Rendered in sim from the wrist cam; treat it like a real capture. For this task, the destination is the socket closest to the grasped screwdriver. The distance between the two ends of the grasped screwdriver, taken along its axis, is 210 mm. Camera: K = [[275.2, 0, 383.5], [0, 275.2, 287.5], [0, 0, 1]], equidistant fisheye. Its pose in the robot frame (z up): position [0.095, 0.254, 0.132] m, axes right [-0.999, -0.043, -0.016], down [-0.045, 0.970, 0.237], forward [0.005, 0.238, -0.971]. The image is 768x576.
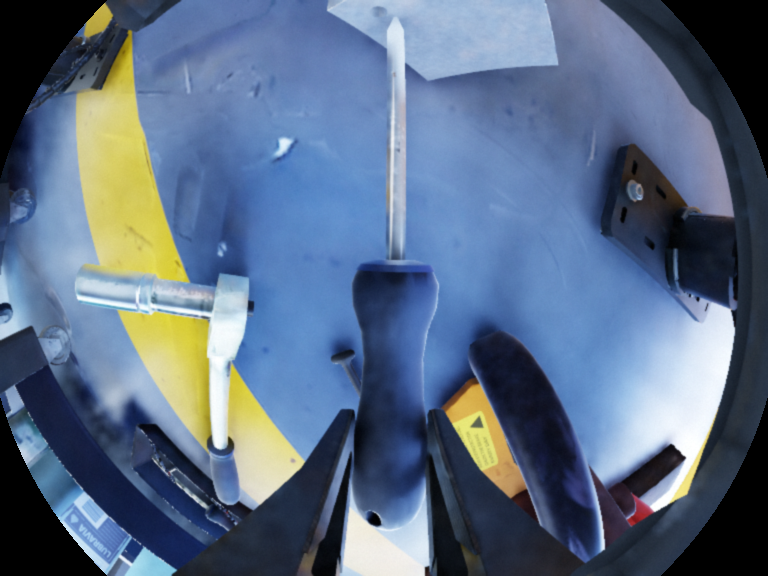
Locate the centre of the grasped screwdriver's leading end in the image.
[395, 17]
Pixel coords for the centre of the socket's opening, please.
[378, 11]
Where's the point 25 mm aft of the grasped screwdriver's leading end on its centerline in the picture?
[395, 61]
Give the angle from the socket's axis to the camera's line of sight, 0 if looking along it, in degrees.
46°
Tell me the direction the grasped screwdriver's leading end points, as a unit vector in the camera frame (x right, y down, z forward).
[0.01, -0.99, -0.13]
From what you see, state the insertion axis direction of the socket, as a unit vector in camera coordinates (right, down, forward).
[0.01, -0.97, -0.24]
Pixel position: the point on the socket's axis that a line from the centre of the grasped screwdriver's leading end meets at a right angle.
[378, 12]
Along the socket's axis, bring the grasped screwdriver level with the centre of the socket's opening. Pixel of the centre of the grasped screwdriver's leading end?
[395, 17]
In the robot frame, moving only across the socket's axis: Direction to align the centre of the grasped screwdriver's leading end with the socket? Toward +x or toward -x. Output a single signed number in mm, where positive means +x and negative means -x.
6.3
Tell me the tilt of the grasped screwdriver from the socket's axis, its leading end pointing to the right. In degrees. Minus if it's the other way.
0
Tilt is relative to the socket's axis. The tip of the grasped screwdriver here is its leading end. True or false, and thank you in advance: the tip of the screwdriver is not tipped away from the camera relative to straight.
False
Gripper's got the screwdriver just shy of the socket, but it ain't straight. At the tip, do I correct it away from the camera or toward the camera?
Toward
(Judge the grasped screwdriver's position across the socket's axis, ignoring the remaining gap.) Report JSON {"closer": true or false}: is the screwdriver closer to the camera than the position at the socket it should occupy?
{"closer": false}
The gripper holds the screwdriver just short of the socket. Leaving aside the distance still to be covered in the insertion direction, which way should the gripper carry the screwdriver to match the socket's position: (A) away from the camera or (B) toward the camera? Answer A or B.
B
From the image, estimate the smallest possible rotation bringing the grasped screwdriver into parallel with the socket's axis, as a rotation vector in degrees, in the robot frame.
[-6, 0, 0]
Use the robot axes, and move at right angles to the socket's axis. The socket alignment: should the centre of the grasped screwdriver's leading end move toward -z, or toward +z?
+z
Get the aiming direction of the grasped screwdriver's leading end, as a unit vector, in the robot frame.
[0.03, -0.99, -0.11]
